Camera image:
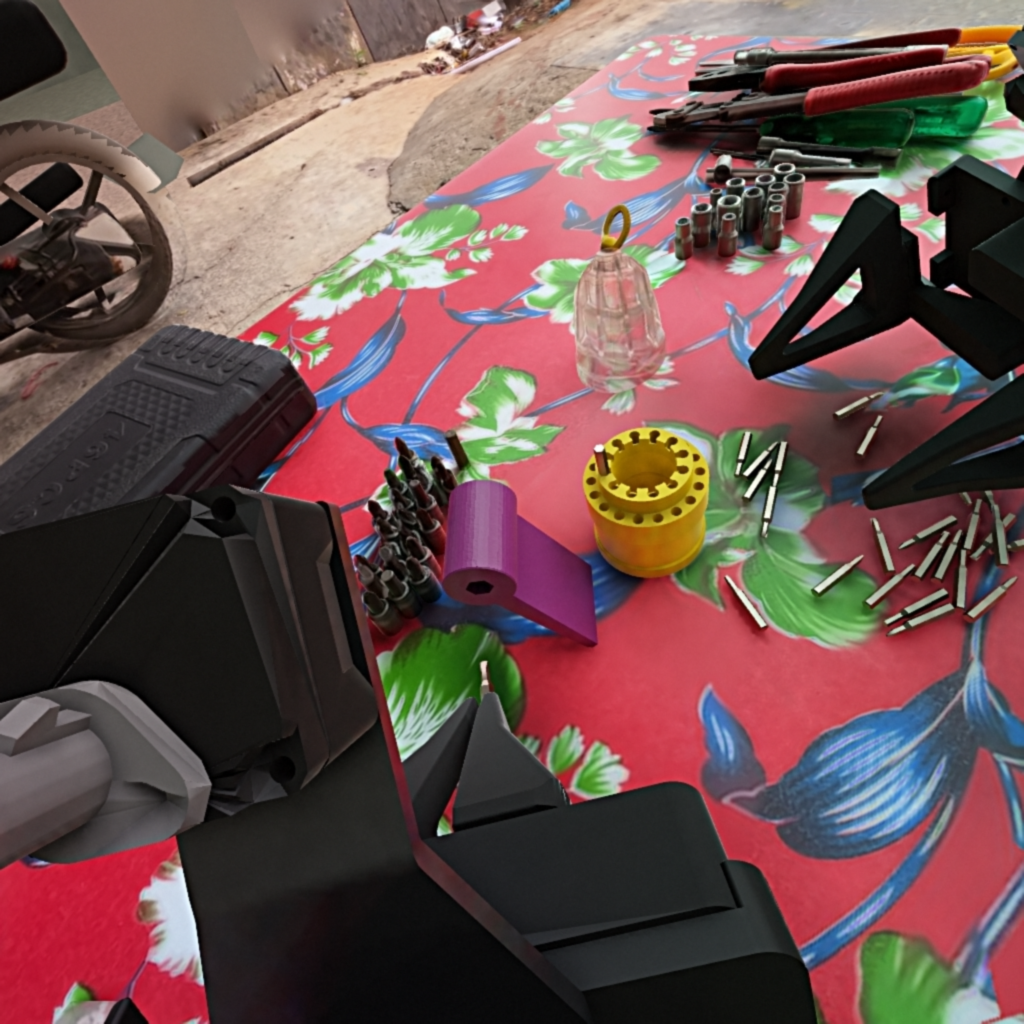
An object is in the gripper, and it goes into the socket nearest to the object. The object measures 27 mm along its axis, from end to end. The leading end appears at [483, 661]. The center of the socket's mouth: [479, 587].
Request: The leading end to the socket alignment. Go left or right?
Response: left
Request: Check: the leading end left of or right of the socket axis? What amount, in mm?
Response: right, 2.3 mm
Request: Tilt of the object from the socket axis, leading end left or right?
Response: left
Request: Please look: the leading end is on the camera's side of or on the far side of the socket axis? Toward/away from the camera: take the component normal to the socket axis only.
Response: camera's side
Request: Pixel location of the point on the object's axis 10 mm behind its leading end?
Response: [487, 690]
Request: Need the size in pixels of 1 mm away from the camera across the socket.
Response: 1.4
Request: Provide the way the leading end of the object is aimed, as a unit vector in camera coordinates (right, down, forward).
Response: [-0.14, -0.74, 0.66]
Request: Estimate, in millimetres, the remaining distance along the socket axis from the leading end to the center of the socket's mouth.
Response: 29.2 mm
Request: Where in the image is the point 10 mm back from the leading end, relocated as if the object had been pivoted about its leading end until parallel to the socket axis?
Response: [482, 692]
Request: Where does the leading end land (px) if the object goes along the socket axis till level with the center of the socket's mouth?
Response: [486, 583]
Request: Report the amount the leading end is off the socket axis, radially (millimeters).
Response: 4.1 mm
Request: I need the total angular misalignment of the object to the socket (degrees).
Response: 10°
